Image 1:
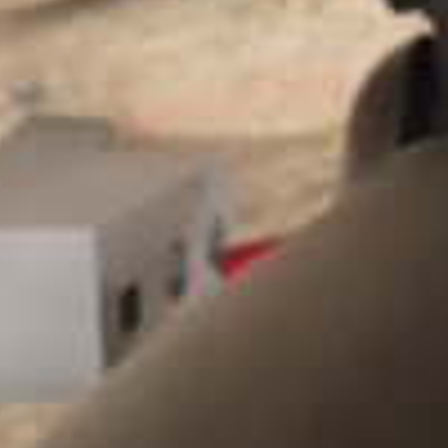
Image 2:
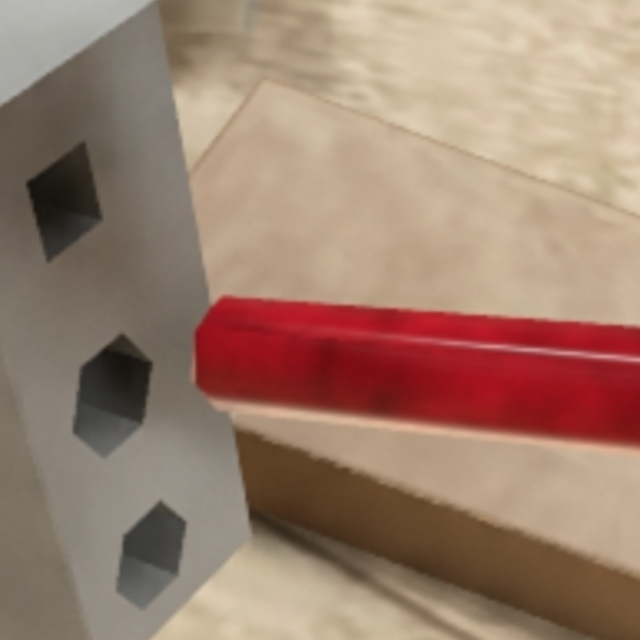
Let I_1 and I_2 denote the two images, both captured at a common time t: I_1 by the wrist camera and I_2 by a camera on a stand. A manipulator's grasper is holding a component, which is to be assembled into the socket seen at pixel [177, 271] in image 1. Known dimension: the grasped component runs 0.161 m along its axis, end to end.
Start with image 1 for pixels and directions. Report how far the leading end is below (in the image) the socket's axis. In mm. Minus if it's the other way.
1.0
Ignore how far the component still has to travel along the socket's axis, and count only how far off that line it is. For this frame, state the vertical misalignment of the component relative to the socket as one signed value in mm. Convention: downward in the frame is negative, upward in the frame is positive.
-1.0 mm
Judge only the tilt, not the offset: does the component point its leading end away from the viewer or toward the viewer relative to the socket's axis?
away
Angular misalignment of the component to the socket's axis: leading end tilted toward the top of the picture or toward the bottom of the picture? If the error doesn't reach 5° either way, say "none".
down
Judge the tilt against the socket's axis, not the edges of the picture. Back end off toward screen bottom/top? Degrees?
Toward screen top, 13°
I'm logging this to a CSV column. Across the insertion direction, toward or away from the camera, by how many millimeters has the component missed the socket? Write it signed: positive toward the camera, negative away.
7.6
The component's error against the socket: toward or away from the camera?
Toward
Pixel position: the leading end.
(229, 277)
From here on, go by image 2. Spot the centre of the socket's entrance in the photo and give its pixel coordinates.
(113, 397)
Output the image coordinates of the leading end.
(209, 352)
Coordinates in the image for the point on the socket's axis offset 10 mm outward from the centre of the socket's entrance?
(196, 424)
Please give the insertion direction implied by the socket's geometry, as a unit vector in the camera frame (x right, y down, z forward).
[-0.78, -0.34, 0.53]
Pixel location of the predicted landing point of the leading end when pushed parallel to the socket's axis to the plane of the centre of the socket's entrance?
(105, 321)
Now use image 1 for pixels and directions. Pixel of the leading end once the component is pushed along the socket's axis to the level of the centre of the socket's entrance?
(160, 277)
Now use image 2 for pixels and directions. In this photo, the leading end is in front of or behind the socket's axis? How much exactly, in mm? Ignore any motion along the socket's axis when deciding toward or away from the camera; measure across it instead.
in front, 4.4 mm
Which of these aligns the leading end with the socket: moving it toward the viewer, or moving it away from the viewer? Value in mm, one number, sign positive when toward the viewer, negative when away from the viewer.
-4.4
